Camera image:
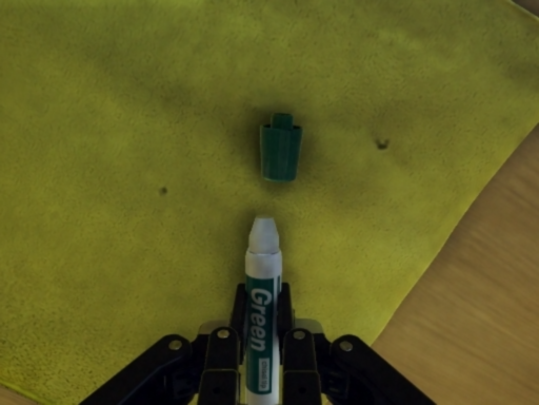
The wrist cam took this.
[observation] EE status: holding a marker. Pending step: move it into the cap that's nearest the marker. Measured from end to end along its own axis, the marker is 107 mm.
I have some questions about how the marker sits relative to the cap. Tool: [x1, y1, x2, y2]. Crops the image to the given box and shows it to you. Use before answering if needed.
[190, 140, 360, 310]
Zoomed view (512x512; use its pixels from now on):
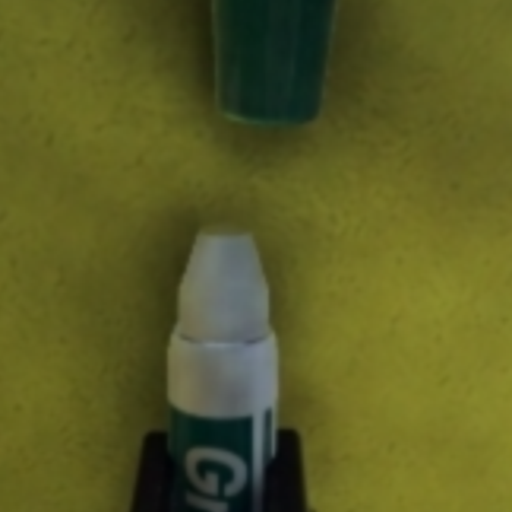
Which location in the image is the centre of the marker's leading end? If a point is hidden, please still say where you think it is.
[224, 230]
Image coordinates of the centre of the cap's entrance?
[268, 111]
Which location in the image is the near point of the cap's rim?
[269, 124]
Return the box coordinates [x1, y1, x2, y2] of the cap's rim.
[220, 99, 317, 124]
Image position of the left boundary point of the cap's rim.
[220, 109]
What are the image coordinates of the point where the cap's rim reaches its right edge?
[317, 113]
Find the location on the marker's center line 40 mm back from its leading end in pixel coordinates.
[221, 465]
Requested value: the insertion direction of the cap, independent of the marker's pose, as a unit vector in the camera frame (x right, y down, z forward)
[0.04, -0.95, -0.32]
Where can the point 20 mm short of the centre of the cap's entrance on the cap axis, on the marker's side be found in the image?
[262, 234]
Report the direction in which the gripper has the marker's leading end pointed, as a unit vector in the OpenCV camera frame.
[0.02, -0.98, -0.21]
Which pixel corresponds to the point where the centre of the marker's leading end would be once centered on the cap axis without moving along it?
[262, 232]
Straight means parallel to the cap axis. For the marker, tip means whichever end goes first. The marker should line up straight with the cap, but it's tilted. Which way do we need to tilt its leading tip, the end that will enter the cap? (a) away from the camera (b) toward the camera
b
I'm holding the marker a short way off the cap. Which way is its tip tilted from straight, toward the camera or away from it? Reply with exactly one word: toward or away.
away
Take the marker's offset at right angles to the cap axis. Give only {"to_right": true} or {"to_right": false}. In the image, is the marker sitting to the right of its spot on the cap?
{"to_right": false}
